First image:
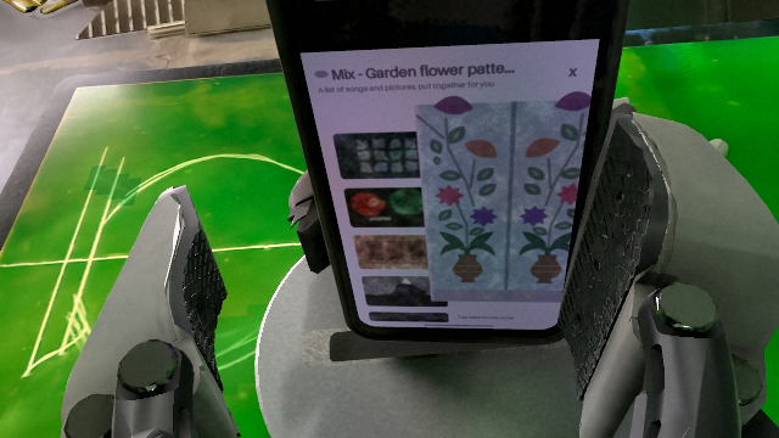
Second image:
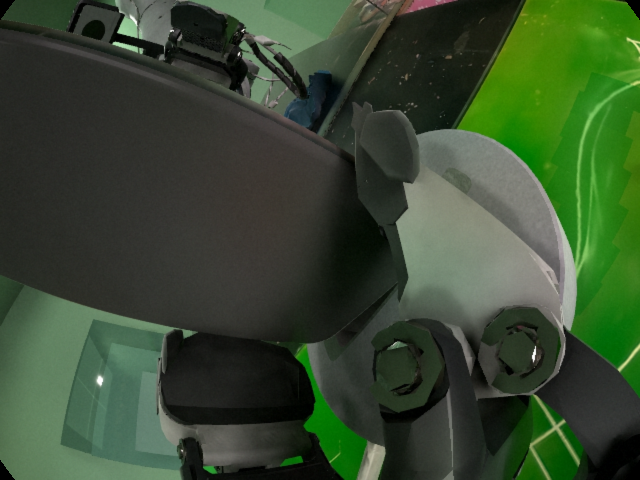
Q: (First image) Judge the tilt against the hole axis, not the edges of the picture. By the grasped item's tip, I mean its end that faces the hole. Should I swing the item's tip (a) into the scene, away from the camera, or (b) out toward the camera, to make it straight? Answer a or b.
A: a

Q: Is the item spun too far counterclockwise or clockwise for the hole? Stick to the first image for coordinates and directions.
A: Clockwise

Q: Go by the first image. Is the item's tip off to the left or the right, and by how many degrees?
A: The right, 4°

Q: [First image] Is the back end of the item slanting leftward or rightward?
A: It slants leftward.

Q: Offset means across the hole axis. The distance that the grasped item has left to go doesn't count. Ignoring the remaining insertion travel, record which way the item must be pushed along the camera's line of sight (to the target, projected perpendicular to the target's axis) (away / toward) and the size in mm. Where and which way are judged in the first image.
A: Toward, 1.4 mm

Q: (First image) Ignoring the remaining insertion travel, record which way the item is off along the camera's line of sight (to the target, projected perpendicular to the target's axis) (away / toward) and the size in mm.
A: Away, 1.4 mm

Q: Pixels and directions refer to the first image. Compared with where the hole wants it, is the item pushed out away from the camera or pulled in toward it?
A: Pushed out

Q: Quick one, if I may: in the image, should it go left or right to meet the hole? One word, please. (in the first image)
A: left

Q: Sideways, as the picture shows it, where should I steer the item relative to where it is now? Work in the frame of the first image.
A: Further left

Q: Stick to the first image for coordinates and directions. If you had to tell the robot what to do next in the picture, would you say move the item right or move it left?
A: I'd say move it left.
